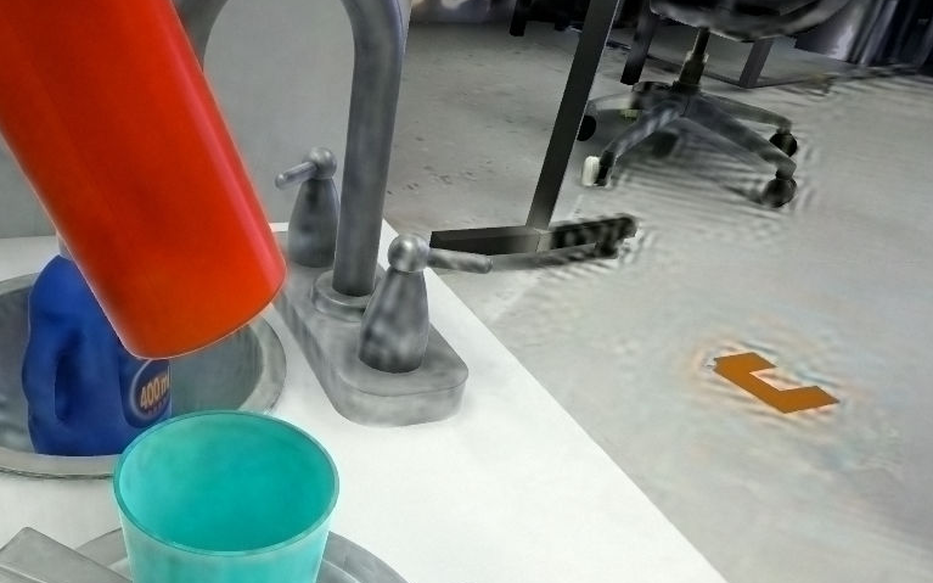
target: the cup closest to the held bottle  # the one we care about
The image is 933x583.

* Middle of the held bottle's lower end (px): (206, 307)
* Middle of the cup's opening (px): (227, 475)
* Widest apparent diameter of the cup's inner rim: 213 px
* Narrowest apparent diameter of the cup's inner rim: 137 px
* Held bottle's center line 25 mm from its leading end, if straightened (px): (207, 181)
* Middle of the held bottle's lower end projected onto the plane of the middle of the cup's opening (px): (205, 446)
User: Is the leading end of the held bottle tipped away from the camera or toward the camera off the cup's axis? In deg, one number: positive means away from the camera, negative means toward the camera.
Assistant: -3
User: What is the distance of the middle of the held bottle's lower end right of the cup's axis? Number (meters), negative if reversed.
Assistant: -0.005
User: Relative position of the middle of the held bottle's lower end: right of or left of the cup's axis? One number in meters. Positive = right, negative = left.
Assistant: -0.005
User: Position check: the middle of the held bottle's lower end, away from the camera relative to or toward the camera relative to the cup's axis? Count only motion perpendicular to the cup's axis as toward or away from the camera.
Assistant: Away
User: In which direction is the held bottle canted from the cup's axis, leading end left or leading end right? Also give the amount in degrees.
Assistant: Right, 27°
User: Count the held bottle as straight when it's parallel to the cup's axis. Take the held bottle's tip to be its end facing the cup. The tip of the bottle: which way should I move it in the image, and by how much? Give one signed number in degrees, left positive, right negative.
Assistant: 27°
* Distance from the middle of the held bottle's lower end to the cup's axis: 0.011 m
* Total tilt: 27°
